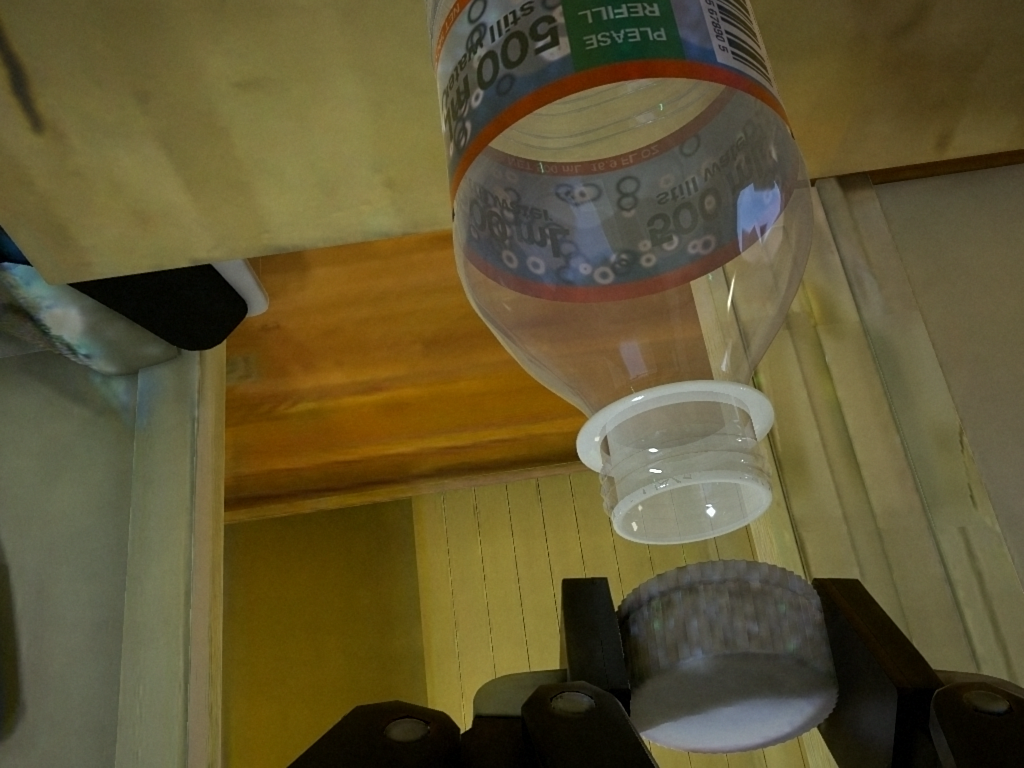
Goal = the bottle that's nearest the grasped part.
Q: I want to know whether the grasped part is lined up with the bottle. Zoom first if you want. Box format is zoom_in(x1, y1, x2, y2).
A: zoom_in(480, 408, 840, 768)
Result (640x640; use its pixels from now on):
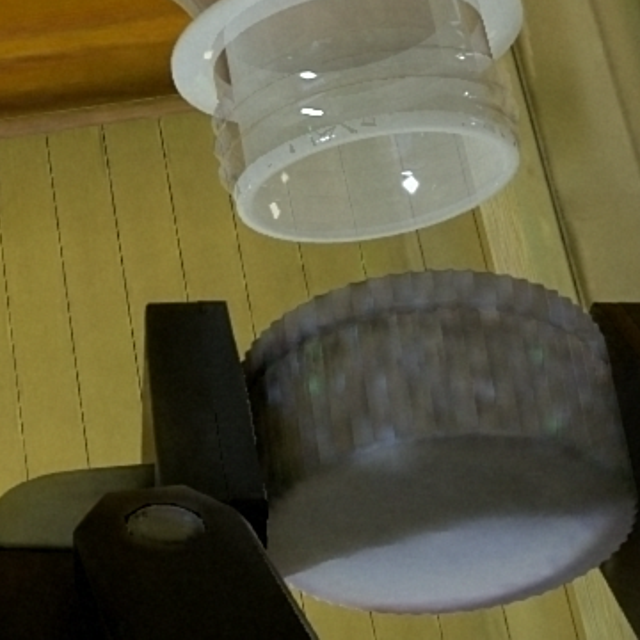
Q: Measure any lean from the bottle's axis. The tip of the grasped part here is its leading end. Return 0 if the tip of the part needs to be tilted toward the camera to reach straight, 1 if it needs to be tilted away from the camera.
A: 0
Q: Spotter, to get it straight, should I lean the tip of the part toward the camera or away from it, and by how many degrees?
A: Toward the camera, 15°
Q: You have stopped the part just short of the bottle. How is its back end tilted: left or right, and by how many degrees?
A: Left, 3°
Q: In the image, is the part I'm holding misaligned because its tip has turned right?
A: Yes
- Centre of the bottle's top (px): [377, 188]
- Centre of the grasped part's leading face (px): [419, 371]
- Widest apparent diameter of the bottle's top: 288 px
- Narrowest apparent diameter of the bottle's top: 106 px
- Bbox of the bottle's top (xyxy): [235, 126, 519, 243]
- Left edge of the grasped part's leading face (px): [238, 396]
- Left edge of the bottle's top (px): [236, 215]
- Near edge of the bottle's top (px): [365, 131]
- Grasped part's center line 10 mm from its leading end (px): [436, 479]
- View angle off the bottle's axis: 68°
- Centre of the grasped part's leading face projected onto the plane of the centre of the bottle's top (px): [379, 186]
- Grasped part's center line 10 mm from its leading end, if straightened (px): [444, 490]
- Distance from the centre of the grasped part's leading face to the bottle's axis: 0 mm
